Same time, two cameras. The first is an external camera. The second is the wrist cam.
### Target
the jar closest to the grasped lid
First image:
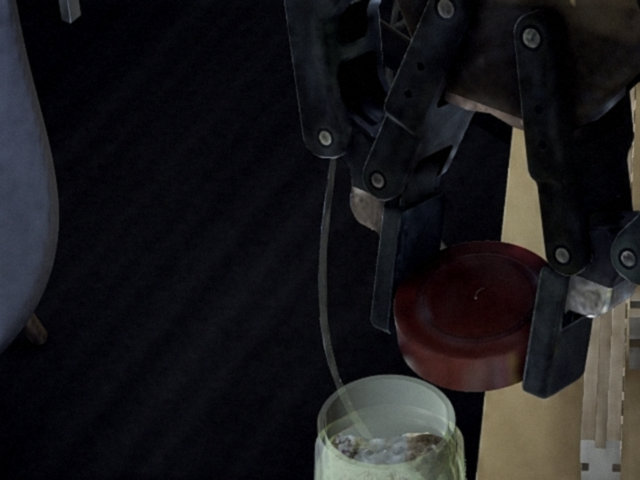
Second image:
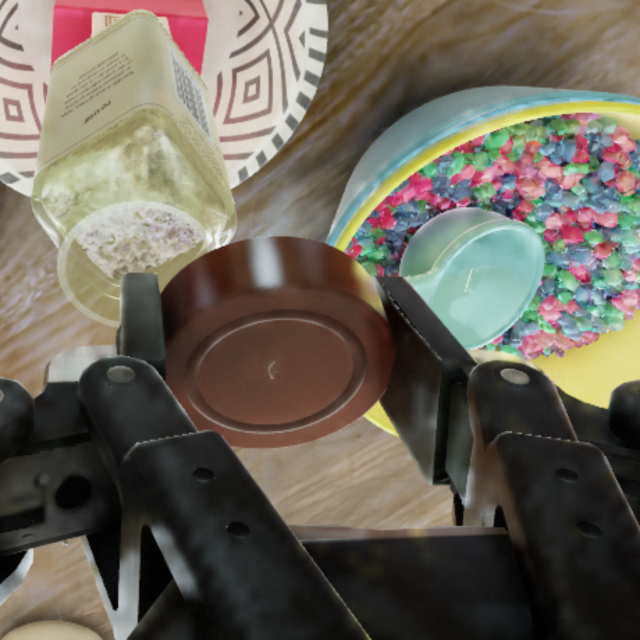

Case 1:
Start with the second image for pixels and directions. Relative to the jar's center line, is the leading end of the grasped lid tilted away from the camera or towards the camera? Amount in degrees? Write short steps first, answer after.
If it were straight, the grasped lid would be seen about 43° from end-on
It's seen about 49° from end-on
Its back end leans 49 - 43 = 6° away from the camera, so its leading end points towards the camera
=> towards, 6°
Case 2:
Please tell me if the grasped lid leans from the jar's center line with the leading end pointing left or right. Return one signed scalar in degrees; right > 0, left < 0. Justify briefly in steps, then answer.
Leading end at (264, 322)
10 mm back along its center line: (272, 364)
If it were straight, that would be at (273, 360)
The difference has a component of 1.0 px left
At about 5.45 px/mm, that's 1.0 / 5.45 = 0.2 mm
Its back end leans asin(0.2 / 10) = 1° that way, so its leading end points right
=> 1
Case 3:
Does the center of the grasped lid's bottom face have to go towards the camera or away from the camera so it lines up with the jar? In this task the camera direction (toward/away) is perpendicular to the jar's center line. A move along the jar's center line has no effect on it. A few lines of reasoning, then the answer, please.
The second image: leading end at (264, 322), jar at (137, 268)
The first image: leading end at (481, 330), jar at (386, 421)
Let g be the gap along the axis, d the offset away from the second image's camera, and s the offset to the right in the second image
s ≈ 25.3 mm
In the second image it looks 11.6 mm out along the axis: 0.63 g + 0.78 d - 0.08 s = 11.6
In the first image it looks 22.5 mm out along the axis: 0.73 g - 0.6 d - 0.33 s = 22.5
Solving: g = 34.0 mm, d = -10.0 mm
=> away
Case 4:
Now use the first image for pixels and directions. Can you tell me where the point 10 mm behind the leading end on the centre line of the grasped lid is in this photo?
(478, 304)
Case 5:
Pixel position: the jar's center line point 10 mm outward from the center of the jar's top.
(384, 394)
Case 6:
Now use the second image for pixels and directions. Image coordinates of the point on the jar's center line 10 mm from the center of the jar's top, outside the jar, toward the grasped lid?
(139, 296)
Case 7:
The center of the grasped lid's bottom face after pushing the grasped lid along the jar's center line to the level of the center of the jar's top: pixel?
(240, 220)
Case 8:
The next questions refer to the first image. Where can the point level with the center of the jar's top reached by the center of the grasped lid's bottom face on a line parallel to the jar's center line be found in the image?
(484, 423)
